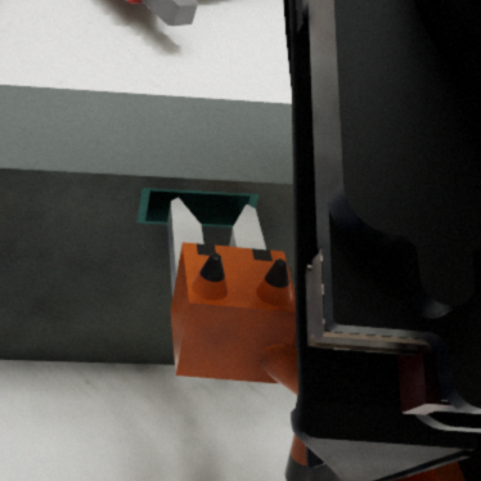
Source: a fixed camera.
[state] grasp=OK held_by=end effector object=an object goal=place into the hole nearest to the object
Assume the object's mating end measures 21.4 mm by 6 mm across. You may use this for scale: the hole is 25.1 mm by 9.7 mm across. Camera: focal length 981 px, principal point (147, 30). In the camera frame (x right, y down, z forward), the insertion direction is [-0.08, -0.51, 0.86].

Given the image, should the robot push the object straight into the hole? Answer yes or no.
No. Tilt the object's rear end 8.1° away from the viewer, pivoting on its leading end. Shift the object 3 mm to the left. Then guide it straight in.
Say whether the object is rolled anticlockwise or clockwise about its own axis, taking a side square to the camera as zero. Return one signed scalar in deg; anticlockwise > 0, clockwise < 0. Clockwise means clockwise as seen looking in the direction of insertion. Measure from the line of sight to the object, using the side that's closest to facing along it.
-17.0
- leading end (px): (210, 210)
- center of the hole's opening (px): (197, 208)
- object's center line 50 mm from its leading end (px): (233, 349)
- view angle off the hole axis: 41.4°
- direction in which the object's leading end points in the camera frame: [-0.03, -0.39, 0.92]
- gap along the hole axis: 1 mm
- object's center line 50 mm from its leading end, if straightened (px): (242, 373)
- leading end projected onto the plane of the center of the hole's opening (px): (210, 207)
